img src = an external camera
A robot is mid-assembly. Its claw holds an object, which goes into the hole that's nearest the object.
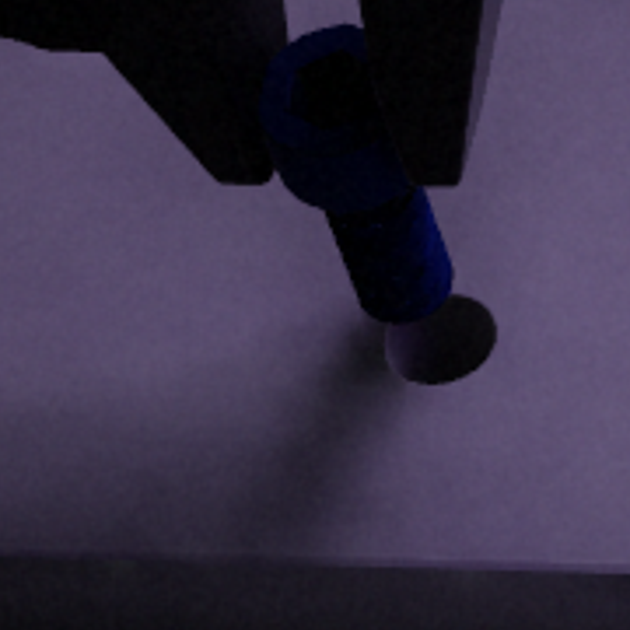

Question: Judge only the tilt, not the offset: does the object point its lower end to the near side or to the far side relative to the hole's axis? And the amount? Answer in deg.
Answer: 5.7 deg to the far side
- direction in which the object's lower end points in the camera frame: [0.19, 0.53, 0.82]
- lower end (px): (406, 285)
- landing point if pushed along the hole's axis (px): (416, 317)
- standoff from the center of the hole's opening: 4.1 mm
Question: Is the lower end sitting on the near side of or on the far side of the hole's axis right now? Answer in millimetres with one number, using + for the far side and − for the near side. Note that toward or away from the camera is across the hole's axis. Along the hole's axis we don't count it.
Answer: 3.0
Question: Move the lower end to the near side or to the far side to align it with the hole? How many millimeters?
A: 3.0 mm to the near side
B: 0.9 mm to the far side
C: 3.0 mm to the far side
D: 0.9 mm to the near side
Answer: A
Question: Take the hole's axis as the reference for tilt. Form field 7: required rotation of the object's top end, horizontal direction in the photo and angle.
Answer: Right, 1.7°
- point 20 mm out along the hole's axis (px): (390, 183)
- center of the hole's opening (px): (440, 338)
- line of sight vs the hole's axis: 40.0 deg
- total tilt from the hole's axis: 5.9 deg
